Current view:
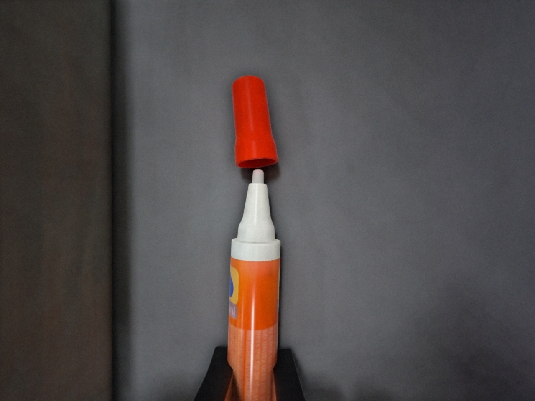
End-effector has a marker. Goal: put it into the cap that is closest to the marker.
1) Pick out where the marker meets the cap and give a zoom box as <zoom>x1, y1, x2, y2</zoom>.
<zoom>200, 130, 320, 250</zoom>
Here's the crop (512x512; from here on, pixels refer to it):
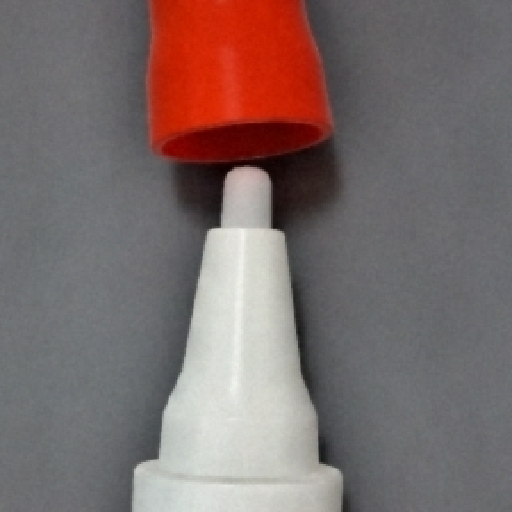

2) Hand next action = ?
Swing the marker's tail end 8° to the right, pivoting on its leading end. Then push it straight in.

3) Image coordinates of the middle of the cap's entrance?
(242, 142)

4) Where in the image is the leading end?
(248, 168)

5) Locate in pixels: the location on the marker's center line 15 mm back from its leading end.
(242, 359)

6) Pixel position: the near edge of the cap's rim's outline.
(240, 123)

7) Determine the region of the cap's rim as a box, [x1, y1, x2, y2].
[161, 121, 323, 160]

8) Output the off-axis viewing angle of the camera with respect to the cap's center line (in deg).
78°

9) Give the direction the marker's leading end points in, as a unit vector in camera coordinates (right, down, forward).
[0.03, -1.00, 0.05]

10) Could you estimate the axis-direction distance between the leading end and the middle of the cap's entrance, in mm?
2 mm

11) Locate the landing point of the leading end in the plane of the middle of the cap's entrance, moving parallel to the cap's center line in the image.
(245, 141)
